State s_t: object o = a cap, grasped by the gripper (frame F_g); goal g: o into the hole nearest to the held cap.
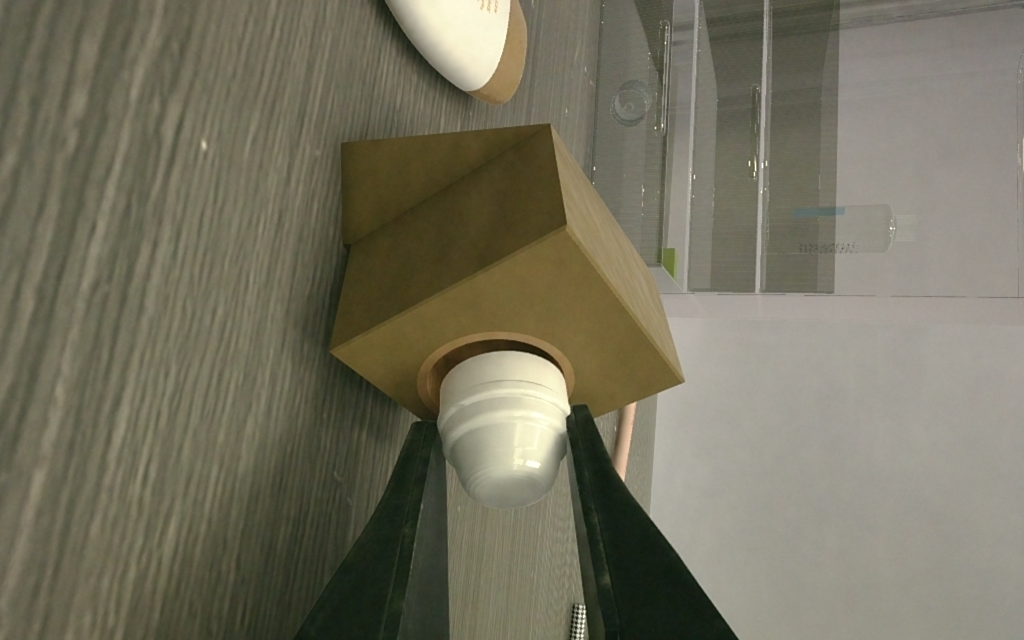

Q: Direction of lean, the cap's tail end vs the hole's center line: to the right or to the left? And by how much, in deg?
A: 1 deg right

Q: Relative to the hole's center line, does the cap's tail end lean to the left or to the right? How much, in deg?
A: 1 deg right

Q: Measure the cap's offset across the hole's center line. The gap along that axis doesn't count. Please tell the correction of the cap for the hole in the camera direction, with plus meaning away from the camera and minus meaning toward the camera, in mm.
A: -2 mm

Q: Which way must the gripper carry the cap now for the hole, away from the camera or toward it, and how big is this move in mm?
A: Toward the camera, 2 mm.

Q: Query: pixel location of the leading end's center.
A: (503, 391)

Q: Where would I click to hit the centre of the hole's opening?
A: (496, 385)

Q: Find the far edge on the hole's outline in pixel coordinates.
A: (497, 425)

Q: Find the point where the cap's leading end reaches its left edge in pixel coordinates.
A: (440, 394)

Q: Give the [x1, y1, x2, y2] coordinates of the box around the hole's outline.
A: [427, 338, 564, 425]

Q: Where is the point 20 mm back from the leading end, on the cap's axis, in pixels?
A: (506, 455)

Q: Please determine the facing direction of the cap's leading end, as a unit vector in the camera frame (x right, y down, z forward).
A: [-0.06, -0.73, 0.69]

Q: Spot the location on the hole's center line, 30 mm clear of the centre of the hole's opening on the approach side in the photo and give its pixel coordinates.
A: (499, 486)

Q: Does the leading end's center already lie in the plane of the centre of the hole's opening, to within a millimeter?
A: yes

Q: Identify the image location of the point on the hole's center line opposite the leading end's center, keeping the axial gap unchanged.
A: (496, 387)

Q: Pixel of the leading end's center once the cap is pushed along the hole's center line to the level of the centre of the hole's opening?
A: (503, 389)
